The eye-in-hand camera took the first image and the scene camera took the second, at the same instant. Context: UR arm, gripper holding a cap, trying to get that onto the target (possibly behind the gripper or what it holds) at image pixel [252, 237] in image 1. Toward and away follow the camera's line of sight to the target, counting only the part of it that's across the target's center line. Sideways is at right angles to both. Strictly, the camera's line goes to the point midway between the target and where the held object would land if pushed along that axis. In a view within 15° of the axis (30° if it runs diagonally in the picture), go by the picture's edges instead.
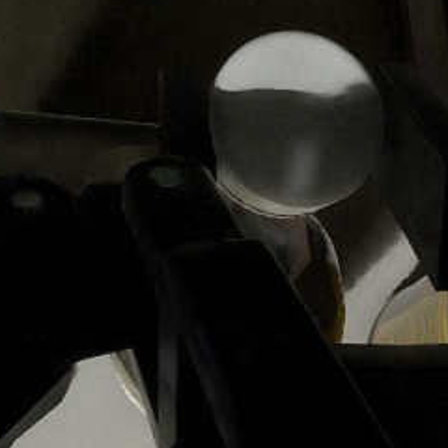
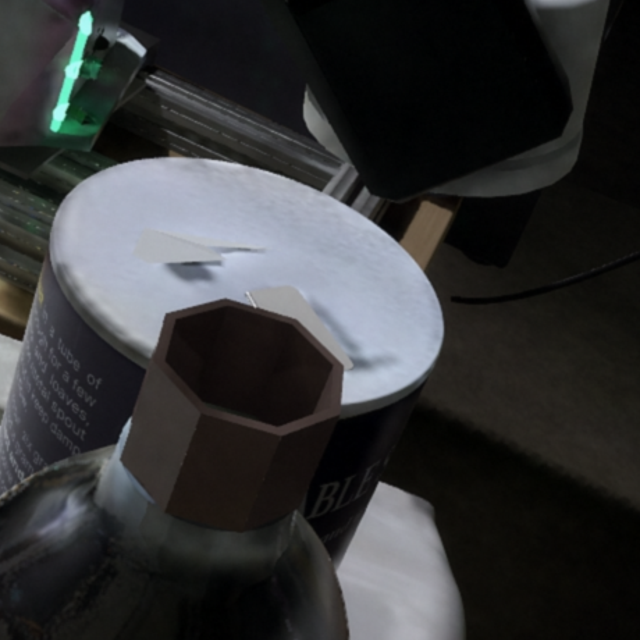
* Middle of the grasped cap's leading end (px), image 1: [279, 131]
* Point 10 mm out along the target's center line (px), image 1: [259, 226]
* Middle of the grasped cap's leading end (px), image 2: [440, 129]
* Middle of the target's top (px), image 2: [252, 362]
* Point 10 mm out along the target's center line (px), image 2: [276, 300]
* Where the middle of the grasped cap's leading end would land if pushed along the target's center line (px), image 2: [330, 388]
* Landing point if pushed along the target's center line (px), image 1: [251, 190]

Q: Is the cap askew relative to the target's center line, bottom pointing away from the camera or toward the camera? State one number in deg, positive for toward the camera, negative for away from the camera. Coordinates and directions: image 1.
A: -10

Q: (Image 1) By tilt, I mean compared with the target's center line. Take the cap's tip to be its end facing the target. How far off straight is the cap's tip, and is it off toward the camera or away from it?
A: 10°, away from the camera

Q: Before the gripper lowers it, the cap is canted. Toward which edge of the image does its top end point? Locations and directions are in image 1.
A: Right

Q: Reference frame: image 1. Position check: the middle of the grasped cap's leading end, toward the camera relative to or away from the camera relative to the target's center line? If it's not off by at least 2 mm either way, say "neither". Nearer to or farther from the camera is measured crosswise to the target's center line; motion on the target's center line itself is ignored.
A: Away
